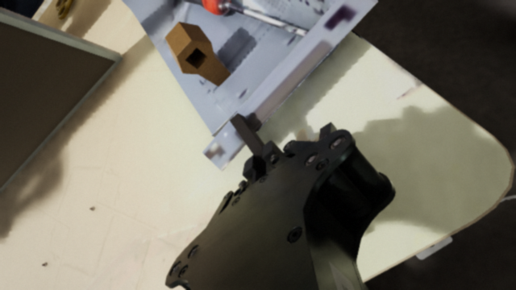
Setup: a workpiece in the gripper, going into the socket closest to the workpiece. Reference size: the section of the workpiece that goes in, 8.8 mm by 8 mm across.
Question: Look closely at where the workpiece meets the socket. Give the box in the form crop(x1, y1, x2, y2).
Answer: crop(140, 10, 290, 160)
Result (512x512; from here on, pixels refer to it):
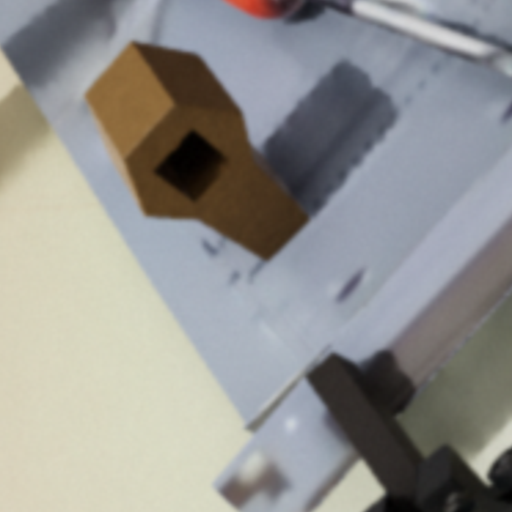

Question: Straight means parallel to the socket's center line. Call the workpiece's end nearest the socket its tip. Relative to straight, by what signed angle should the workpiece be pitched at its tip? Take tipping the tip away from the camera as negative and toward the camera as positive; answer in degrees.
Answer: -9°

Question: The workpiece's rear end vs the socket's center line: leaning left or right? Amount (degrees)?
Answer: 1 deg right

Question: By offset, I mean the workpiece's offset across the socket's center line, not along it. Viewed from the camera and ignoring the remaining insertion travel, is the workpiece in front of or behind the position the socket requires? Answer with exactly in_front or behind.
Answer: behind

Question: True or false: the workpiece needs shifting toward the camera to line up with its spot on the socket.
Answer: True

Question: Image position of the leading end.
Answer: [328, 368]

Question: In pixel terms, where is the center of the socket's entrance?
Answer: [193, 167]

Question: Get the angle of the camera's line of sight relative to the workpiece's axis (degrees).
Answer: 63

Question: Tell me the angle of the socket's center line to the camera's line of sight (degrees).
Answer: 39

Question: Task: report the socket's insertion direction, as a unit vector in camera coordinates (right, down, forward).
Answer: [-0.49, -0.73, 0.48]

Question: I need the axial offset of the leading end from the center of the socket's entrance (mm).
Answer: 66

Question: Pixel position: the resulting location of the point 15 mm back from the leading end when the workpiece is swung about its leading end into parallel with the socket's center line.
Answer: [364, 421]

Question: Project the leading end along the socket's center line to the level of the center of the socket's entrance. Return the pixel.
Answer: [201, 177]

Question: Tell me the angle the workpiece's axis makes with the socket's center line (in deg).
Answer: 9
